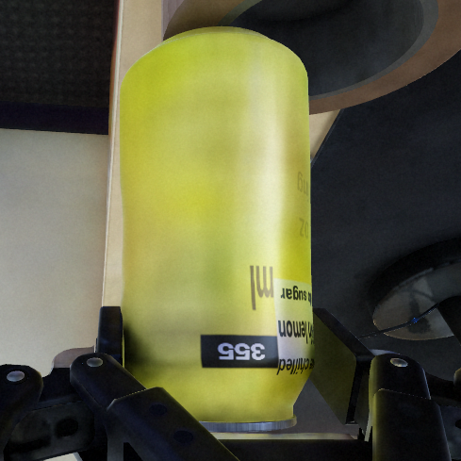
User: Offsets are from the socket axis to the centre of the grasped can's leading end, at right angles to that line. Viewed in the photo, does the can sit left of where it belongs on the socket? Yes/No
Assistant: Yes

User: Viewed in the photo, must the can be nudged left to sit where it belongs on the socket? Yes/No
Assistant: No

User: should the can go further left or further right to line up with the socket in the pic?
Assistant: further right
